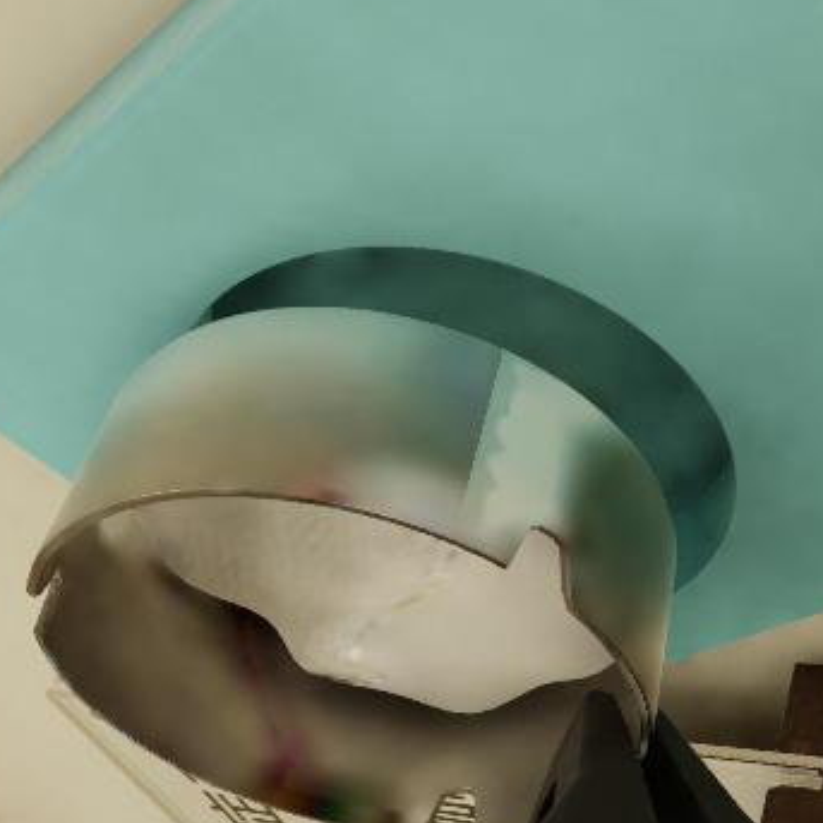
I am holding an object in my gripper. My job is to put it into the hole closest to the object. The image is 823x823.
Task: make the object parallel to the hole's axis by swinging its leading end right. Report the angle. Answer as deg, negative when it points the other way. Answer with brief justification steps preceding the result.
Leading end at [392, 512]
30 mm back along its center line: [338, 692]
If it were straight, that would be at [336, 691]
The difference has a component of 1.6 px right
At about 7.79 px/mm, that's 1.6 / 7.79 = 0.2 mm
Its tail end leans asin(0.2 / 30) = 0° that way
Answer: 0

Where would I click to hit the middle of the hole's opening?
[450, 468]

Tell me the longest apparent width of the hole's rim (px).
576 px

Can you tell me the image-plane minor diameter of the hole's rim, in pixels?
363 px

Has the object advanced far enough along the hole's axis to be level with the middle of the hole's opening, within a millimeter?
No

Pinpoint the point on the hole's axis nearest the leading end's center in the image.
[434, 524]

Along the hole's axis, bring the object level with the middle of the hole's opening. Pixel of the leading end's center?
[410, 456]
